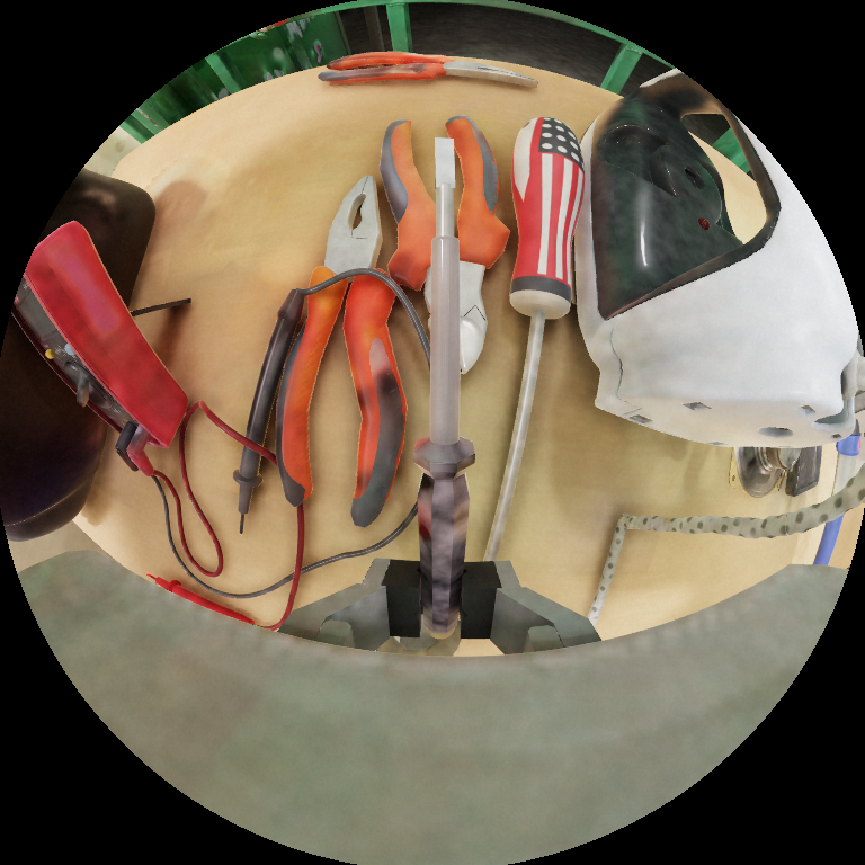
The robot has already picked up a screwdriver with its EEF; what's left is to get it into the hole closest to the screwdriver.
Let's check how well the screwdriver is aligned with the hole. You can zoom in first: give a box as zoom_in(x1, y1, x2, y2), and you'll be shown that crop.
zoom_in(340, 550, 510, 720)
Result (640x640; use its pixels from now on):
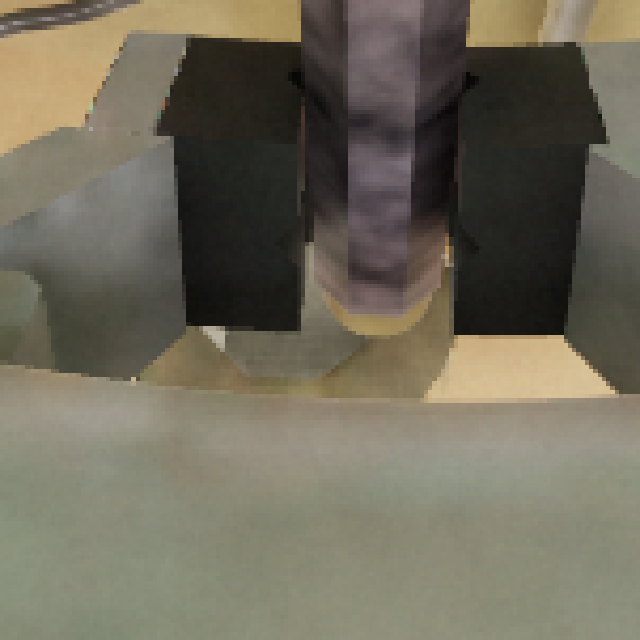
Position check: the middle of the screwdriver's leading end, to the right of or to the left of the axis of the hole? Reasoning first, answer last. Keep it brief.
Leading end at [378, 294], hole at [288, 305]
Gap along the axis ≈ 4.6 mm
Pushed straight in, it lands at [377, 313]
Its miss has a component of 88.7 px to the right
Scale that way ≈ 10.32 px/mm
Offset = 88.7 / 10.32 = 8.6 mm
So: right
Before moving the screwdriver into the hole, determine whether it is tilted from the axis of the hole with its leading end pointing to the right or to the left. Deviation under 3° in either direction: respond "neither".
neither
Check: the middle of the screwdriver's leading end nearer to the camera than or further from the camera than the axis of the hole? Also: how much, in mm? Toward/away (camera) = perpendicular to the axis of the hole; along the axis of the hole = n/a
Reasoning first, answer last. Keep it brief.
Leading end at [378, 294], hole at [288, 305]
Gap along the axis ≈ 4.6 mm
Pushed straight in, it lands at [377, 313]
Its miss has a component of 12.7 px nearer to the camera
Scale that way ≈ 8.8 px/mm
Offset = 12.7 / 8.8 = 1.4 mm
So: 1.4 mm nearer
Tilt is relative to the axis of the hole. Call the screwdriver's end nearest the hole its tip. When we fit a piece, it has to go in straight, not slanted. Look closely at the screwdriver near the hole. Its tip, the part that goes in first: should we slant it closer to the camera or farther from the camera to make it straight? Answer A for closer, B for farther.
B
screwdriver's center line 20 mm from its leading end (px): [381, 186]
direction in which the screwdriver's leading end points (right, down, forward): [0.01, 0.90, 0.43]
